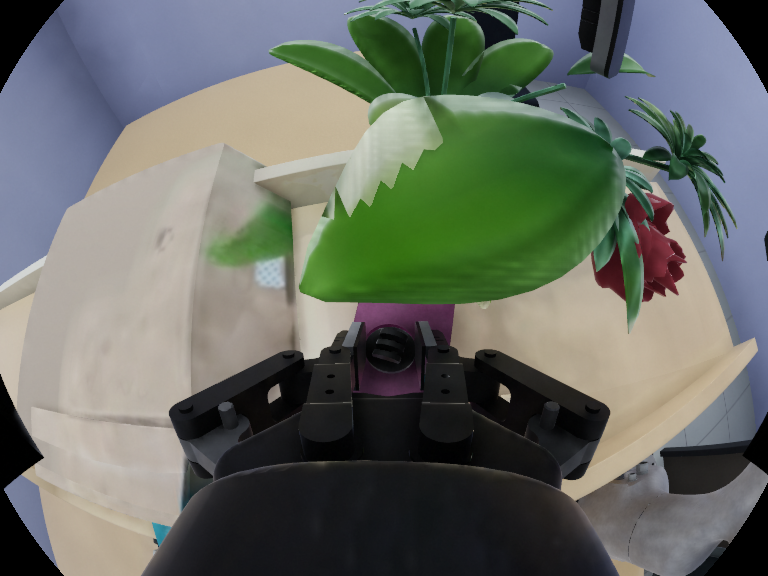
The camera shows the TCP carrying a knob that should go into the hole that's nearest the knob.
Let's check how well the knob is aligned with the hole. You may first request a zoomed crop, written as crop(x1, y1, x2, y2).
crop(320, 290, 430, 400)
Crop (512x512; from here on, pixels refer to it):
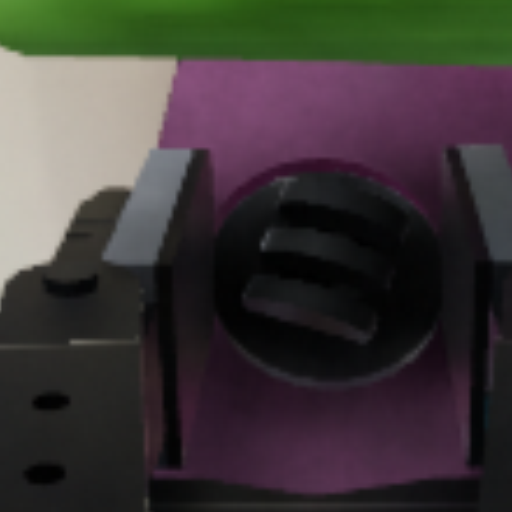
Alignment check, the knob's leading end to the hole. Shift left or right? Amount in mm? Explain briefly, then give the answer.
Lower end at (328, 288), hole at (322, 261)
Gap along the axis ≈ 1.0 mm
Pushed straight in, it lands at (328, 290)
Its miss has a component of 5.0 px right
Scale that way ≈ 8.0 px/mm
Offset = 5.0 / 8.0 = 0.6 mm
Answer: 0.6 mm left
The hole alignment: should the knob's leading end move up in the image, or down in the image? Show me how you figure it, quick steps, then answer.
Lower end at (328, 288), hole at (322, 261)
Gap along the axis ≈ 1.0 mm
Pushed straight in, it lands at (328, 290)
Its miss has a component of 28.6 px down in the image
Scale that way ≈ 7.75 px/mm
Offset = 28.6 / 7.75 = 3.7 mm
Answer: Up
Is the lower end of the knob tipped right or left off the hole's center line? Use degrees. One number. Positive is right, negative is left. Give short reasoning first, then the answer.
Lower end at (328, 288)
20 mm back along its center line: (326, 248)
If it were straight, that would be at (327, 250)
The difference has a component of 1.4 px left
At about 9.08 px/mm, that's 1.4 / 9.08 = 0.2 mm
Its top leans asin(0.2 / 20) = 1° that way, so its lower end points right
Answer: 1
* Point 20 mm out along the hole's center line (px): (321, 220)
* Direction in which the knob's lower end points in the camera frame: [0.03, 0.43, 0.90]
